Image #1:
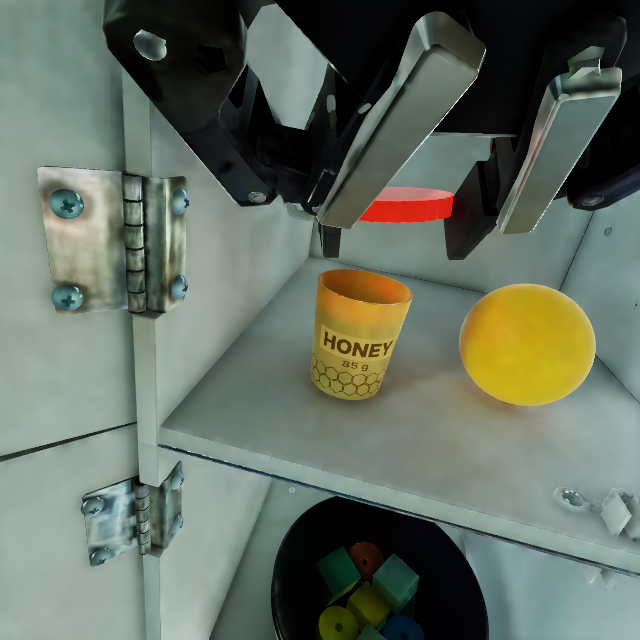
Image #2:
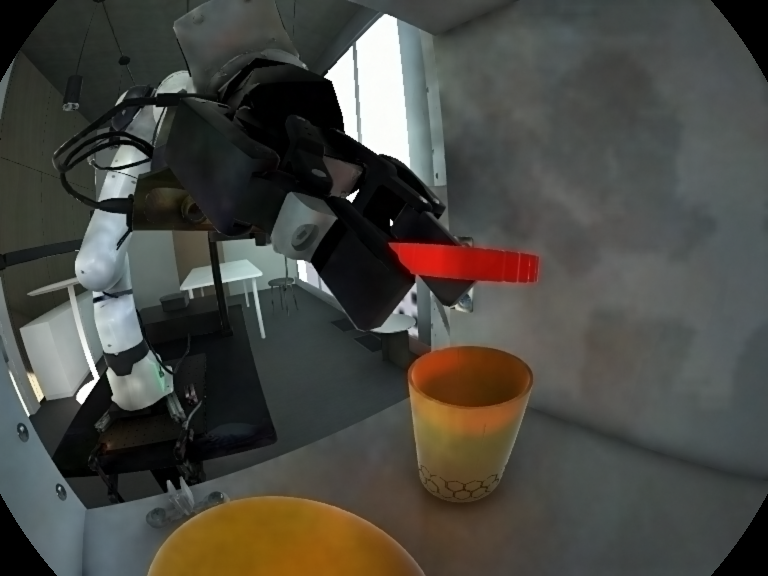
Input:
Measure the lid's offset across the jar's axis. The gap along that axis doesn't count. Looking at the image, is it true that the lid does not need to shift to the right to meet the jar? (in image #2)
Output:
No

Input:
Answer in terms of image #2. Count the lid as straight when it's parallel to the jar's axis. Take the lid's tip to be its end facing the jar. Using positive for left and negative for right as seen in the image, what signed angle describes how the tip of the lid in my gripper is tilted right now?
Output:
5.0°

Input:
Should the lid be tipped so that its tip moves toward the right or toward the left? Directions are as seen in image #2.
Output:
Its tip should move toward the right.

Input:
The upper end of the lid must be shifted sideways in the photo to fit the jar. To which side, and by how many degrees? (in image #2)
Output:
Left, 5.0°

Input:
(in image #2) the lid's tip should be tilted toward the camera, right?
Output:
no

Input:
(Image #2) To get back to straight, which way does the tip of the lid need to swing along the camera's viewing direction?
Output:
Away from the camera

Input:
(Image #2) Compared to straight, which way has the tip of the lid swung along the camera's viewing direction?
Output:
Toward the camera
